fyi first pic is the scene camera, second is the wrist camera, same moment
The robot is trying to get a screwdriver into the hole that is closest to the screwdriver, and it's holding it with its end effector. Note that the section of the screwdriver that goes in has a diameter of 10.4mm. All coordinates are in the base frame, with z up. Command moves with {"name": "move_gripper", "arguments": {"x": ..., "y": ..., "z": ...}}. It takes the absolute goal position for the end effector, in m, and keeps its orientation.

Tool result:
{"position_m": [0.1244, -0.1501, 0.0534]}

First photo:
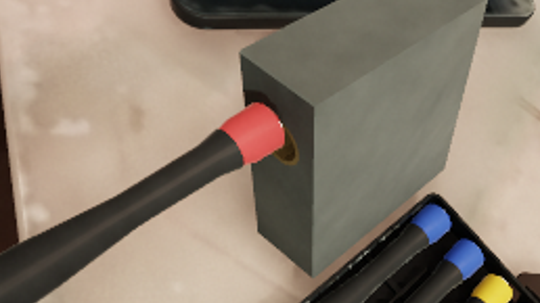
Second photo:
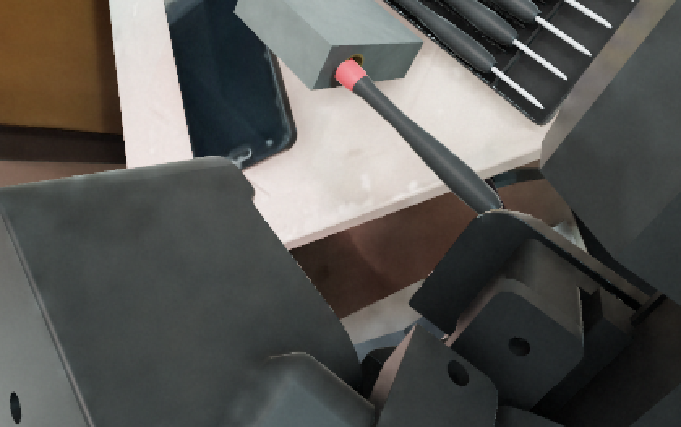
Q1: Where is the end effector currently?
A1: [0.1244, -0.1501, 0.0534]
